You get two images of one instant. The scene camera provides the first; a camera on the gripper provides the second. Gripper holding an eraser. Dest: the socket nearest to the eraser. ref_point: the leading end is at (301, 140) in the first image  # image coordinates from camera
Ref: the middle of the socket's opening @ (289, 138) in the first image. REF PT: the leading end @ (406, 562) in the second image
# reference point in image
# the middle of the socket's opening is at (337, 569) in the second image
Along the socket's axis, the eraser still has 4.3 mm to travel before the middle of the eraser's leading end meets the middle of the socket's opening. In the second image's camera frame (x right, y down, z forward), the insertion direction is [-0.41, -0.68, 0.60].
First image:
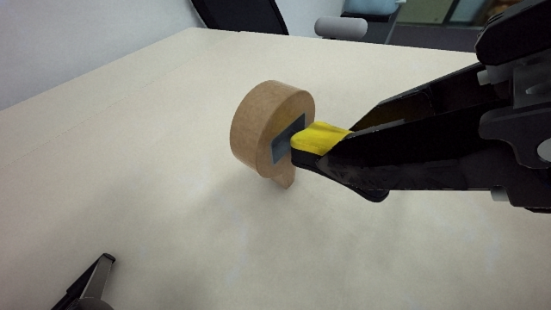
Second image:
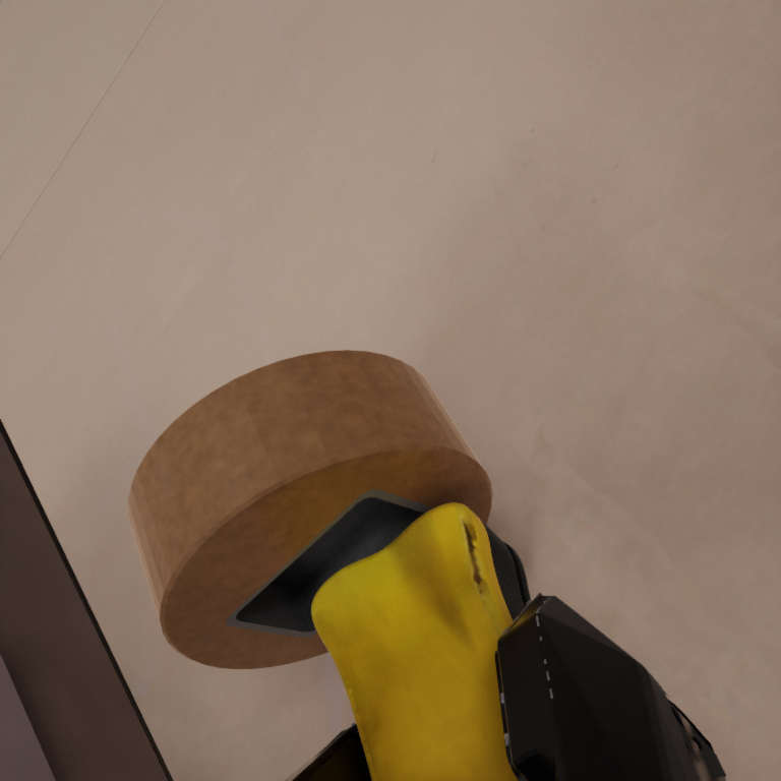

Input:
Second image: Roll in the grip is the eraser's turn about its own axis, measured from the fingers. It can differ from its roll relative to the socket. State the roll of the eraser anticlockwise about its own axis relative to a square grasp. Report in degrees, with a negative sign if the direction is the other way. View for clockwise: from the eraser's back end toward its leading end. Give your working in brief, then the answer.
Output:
Across its leading end, its midline runs from (342, 605) to (472, 518)
Square in the fingers, that would run from (345, 606) to (471, 516)
So it's rolled about 3° clockwise
=> -3

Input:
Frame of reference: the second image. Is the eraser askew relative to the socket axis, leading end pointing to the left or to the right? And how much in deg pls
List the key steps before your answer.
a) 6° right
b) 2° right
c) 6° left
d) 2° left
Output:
Leading end at (406, 562)
30 mm back along its center line: (459, 695)
If it were straight, that would be at (478, 699)
The difference has a component of 16.6 px to the left
At about 5.78 px/mm, that's 16.6 / 5.78 = 2.9 mm
Its back end leans asin(2.9 / 30) = 6° that way, so its leading end points to the right
=> a

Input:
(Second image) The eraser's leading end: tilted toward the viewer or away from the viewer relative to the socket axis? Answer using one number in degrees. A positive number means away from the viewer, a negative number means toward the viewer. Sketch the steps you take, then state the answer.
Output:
If it were straight, the eraser would be seen about 63° from end-on
It's seen about 54° from end-on
Its back end leans 63 - 54 = 9° toward the viewer, so its leading end points away from the viewer
=> 9

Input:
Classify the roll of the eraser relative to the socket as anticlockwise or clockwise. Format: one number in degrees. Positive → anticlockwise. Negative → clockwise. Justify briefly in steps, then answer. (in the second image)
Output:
Across its leading end, its midline runs from (342, 605) to (472, 518)
Matched to the socket, that would run from (351, 609) to (464, 512)
So it's rolled about 11° clockwise
=> -11
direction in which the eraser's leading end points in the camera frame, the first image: [-0.72, -0.33, 0.61]
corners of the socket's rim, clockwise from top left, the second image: (229, 621), (368, 493), (442, 519), (312, 633)
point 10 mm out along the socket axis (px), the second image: (357, 611)
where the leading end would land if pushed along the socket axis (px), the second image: (397, 545)
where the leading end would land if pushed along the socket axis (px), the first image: (297, 138)

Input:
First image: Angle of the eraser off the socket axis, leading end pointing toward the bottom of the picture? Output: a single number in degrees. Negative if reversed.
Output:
7

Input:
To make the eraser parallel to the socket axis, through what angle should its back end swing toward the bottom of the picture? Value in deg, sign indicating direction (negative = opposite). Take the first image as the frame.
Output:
7
